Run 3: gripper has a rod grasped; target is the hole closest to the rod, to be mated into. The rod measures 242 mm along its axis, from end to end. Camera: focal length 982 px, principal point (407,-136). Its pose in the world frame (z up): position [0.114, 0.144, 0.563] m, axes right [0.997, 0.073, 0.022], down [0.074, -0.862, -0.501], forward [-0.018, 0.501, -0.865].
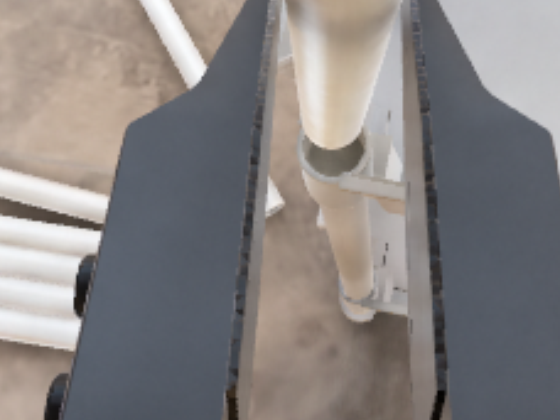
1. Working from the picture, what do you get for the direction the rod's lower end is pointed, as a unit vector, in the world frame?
[-0.07, 0.14, -0.99]
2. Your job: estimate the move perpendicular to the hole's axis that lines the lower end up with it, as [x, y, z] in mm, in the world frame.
[0.1, -3.0, 0.0]
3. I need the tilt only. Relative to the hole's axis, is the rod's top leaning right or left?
right
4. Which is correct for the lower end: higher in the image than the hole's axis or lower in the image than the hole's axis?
higher
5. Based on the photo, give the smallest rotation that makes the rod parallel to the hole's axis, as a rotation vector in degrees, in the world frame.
[-8, -4, 0]
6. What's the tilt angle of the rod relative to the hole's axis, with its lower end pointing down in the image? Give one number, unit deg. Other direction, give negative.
-8
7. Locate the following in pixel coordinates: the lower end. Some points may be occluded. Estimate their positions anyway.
(332,117)
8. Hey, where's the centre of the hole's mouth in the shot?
(334,144)
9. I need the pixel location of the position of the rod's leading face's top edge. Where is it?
(333,86)
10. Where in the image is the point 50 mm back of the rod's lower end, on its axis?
(335,81)
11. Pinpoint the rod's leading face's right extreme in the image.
(363,117)
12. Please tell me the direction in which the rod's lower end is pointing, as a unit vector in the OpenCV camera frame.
[-0.08, 0.37, 0.93]
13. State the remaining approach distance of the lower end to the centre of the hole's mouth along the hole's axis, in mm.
Hard to tell from nearly end-on: probably 9 to 35 mm. A look from the side would help.
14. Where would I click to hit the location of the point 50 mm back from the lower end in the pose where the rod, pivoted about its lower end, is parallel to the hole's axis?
(320,42)
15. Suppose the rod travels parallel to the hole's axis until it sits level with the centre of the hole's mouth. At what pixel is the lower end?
(335,132)
